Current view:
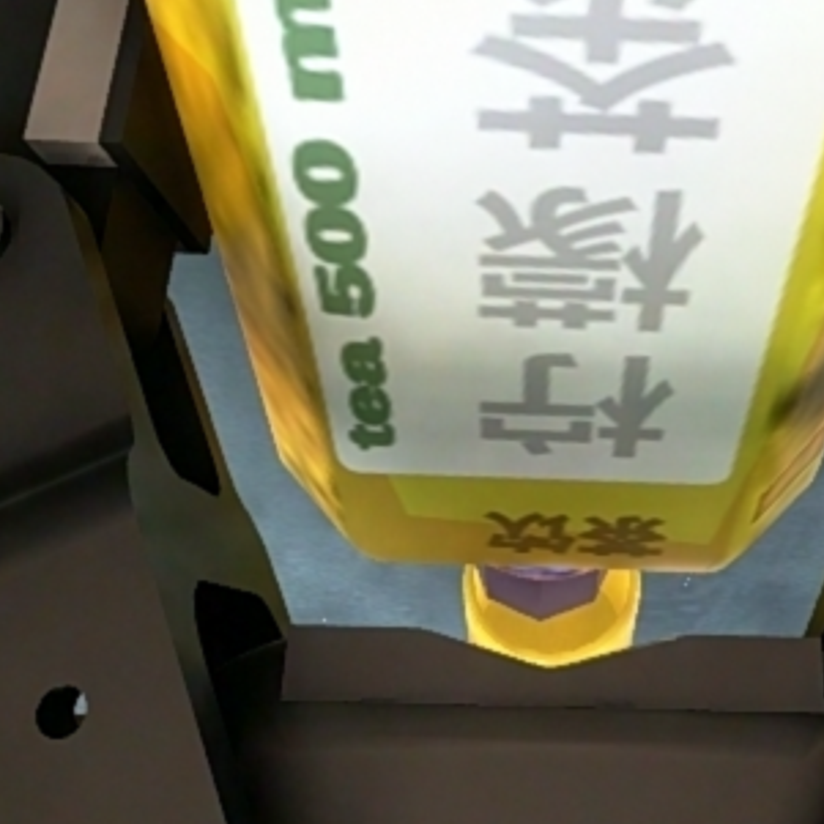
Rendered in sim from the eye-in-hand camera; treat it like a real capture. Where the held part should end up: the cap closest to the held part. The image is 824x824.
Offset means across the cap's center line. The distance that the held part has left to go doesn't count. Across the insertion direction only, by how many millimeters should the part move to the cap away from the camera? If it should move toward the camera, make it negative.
-2.4 mm
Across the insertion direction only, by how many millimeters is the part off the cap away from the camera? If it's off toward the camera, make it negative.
+2.4 mm
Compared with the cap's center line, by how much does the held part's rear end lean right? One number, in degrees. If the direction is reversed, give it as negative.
1
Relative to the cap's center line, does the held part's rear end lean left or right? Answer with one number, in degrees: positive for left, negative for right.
-1
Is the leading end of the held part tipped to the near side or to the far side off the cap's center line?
Far side
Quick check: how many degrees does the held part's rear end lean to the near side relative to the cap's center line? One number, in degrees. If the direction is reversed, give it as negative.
2
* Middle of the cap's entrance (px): (552, 575)
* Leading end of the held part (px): (542, 548)
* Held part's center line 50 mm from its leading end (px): (550, 374)
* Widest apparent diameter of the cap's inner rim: 154 px
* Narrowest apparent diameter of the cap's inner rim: 144 px
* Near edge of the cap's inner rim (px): (550, 652)
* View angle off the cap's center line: 27°
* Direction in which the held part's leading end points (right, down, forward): [-0.03, 0.69, 0.72]
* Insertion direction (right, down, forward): [-0.02, 0.72, 0.69]
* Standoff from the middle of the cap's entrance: 4.5 mm
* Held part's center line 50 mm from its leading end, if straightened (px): (545, 361)
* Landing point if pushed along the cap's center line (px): (542, 561)
